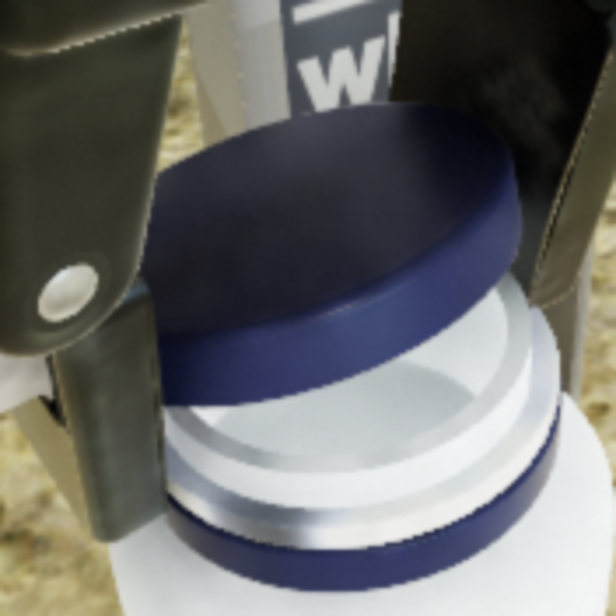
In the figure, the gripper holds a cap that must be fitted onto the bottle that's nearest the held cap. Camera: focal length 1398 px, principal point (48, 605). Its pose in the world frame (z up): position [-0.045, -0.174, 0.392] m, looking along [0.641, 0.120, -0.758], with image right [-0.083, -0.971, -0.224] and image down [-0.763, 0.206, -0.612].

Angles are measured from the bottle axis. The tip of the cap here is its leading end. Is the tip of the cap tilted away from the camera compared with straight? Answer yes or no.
no

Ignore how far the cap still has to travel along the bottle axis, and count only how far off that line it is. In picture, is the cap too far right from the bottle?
No

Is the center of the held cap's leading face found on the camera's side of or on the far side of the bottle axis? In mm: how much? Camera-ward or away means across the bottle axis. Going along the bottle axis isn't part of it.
Far side, 1.5 mm

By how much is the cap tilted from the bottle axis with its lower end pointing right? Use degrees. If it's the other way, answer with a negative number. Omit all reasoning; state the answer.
+8.2

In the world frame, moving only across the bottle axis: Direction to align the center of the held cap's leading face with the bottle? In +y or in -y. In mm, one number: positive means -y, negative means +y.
+3.1

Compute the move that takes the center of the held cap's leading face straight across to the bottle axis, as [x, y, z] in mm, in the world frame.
[-2.0, -3.1, 0.0]

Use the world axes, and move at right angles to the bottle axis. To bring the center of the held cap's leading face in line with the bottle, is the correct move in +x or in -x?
-x

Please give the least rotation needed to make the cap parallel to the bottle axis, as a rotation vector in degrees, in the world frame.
[7, -12, 0]

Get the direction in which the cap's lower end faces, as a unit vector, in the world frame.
[-0.21, -0.12, -0.97]
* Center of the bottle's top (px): (335, 337)
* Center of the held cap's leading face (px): (290, 277)
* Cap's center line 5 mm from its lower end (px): (275, 225)
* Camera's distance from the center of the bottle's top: 12.9 cm
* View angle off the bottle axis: 48.6 degrees
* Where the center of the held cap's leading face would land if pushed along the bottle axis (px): (296, 330)
